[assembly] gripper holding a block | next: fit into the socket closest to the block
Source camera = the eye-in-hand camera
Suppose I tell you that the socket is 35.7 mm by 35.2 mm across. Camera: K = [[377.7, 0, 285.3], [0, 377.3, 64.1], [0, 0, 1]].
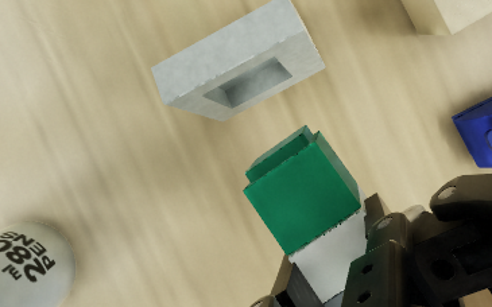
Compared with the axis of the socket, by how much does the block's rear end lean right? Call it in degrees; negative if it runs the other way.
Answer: 11.0

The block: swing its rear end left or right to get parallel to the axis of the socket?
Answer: Left

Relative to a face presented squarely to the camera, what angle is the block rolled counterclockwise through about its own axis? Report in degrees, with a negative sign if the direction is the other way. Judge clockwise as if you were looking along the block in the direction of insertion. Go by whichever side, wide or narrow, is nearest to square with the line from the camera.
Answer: 13.6

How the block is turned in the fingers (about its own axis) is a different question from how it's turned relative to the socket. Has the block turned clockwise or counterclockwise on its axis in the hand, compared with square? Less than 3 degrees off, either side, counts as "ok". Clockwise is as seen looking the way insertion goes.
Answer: ok

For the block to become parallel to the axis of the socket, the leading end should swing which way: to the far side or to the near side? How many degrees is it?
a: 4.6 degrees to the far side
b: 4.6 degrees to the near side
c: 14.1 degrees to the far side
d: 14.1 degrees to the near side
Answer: c

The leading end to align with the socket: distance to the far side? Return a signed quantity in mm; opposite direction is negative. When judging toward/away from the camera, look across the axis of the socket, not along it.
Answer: 14.0

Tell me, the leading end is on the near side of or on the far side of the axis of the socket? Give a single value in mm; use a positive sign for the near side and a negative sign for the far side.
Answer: 14.0

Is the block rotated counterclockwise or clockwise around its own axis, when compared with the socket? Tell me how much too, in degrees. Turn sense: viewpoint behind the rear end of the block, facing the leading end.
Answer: Counterclockwise, 1.3 degrees
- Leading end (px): (277, 147)
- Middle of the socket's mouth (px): (250, 85)
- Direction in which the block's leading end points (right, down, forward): [-0.58, -0.81, 0.09]
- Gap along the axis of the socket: 33.1 mm
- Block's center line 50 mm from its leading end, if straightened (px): (334, 278)
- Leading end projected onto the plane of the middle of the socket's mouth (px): (245, 75)
